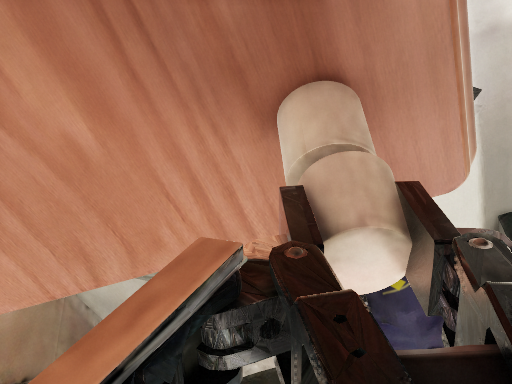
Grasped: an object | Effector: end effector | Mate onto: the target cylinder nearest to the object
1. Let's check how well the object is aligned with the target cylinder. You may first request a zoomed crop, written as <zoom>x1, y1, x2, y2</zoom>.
<zoom>220, 40, 450, 270</zoom>
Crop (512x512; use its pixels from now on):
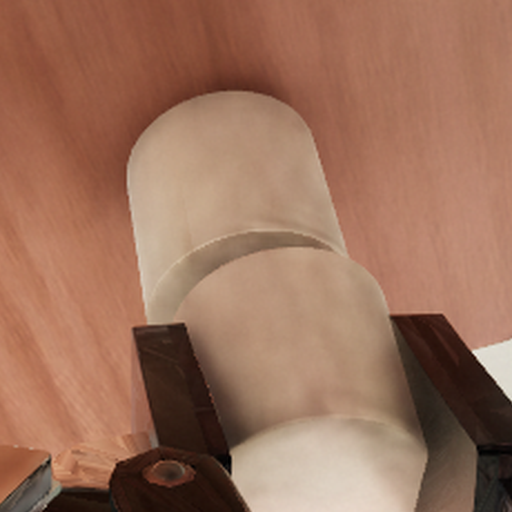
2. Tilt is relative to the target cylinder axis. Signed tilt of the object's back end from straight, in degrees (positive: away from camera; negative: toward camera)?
-3°
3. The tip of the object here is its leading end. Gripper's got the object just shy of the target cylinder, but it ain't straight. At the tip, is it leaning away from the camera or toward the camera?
Away
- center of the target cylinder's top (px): [251, 308]
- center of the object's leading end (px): [277, 326]
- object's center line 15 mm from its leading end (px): [297, 409]
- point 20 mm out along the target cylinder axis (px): [278, 421]
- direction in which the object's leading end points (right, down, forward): [-0.06, -0.70, 0.71]
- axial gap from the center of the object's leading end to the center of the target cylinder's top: 4 mm
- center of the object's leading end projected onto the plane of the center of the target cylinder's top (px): [271, 303]
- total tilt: 3°
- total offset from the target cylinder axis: 3 mm
